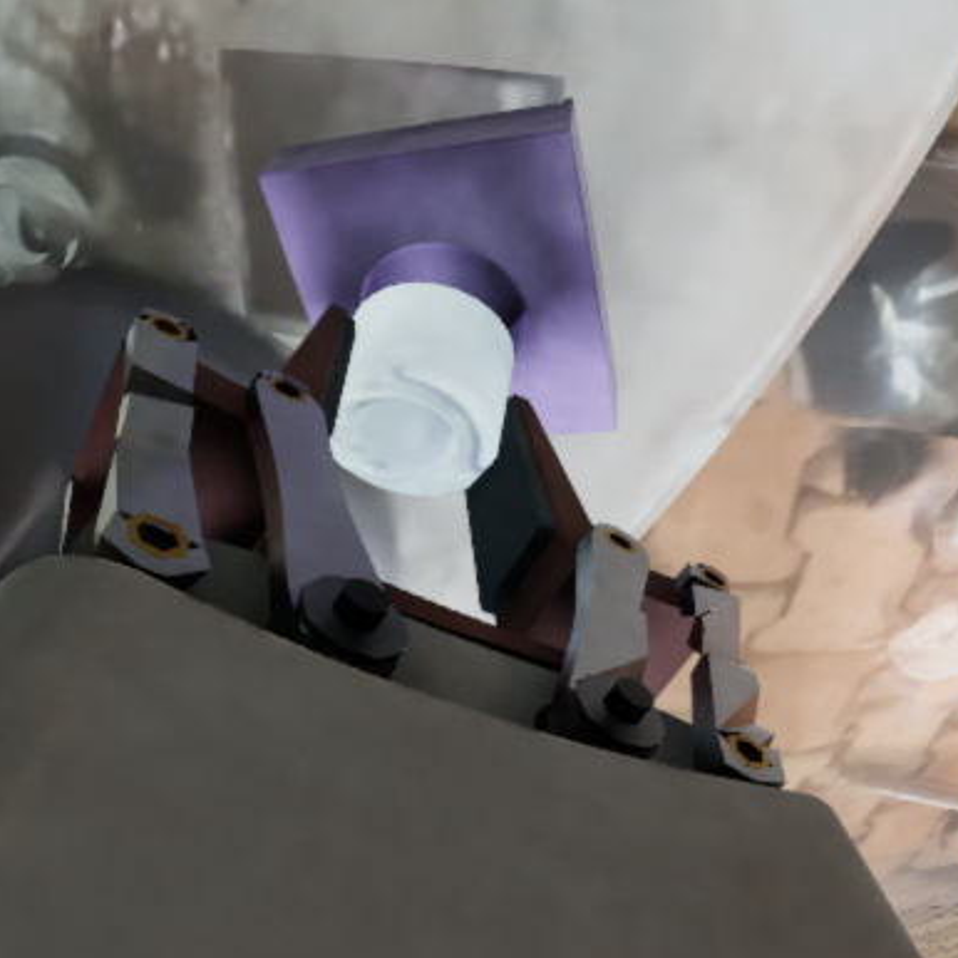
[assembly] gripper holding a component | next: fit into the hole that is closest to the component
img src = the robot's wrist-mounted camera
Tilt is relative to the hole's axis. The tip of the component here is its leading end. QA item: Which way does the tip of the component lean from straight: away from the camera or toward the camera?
The tip leans 4° toward the camera.
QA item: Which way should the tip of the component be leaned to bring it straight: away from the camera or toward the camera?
The tip should be leaned 4° away from the camera.
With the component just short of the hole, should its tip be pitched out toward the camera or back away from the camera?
Back away from the camera
